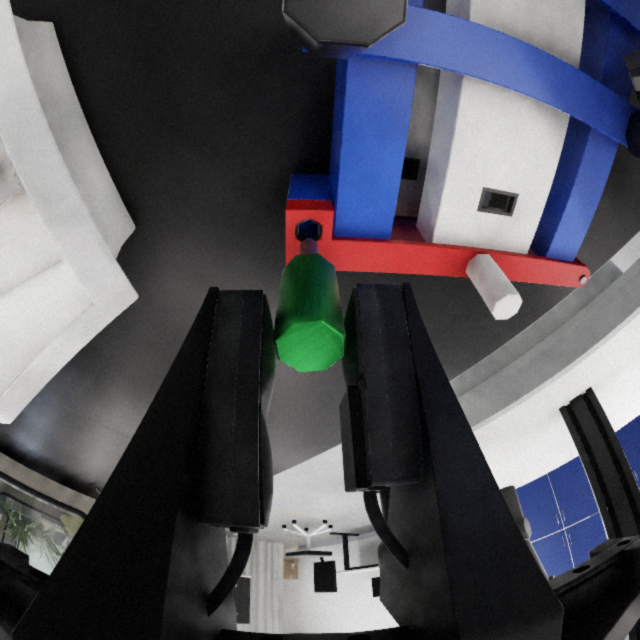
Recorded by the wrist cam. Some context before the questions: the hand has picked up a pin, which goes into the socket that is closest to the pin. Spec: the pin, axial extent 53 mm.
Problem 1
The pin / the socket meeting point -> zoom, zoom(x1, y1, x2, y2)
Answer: zoom(260, 170, 360, 270)
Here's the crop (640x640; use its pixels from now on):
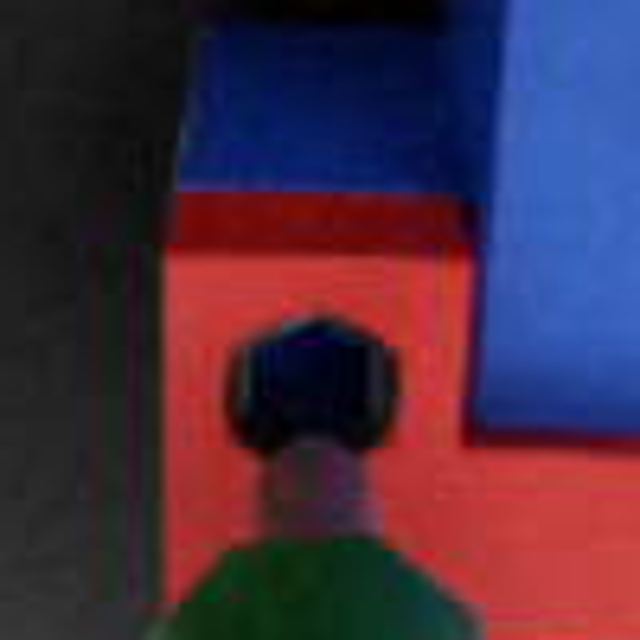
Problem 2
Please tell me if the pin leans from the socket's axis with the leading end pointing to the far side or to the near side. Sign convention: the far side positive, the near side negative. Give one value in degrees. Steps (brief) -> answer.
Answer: If it were straight, the pin would be seen about 28° from end-on
It's seen about 23° from end-on
Its back end leans 28 - 23 = 5° to the near side, so its leading end points to the far side
Final answer: 5
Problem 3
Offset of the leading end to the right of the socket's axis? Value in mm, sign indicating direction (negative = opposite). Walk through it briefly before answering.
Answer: Leading end at (313, 457), socket at (312, 395)
Gap along the axis ≈ 3.1 mm
Pushed straight in, it lands at (313, 430)
Its miss has a component of 0.9 px right
Scale that way ≈ 18.76 px/mm
Offset = 0.9 / 18.76 = 0.0 mm
Final answer: 0.0
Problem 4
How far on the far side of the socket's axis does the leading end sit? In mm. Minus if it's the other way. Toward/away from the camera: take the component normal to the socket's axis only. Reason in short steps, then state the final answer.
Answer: Leading end at (313, 457), socket at (312, 395)
Gap along the axis ≈ 3.1 mm
Pushed straight in, it lands at (313, 430)
Its miss has a component of 35.4 px to the far side
Scale that way ≈ 16.5 px/mm
Offset = 35.4 / 16.5 = 2.1 mm
Final answer: 2.1
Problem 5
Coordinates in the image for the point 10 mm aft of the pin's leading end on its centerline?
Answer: (314, 538)
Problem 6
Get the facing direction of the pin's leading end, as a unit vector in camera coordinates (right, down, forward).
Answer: [-0.03, -0.60, 0.80]
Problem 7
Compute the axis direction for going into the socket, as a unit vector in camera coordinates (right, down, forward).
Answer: [-0.03, -0.68, 0.74]
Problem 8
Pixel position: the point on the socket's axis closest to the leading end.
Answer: (312, 421)
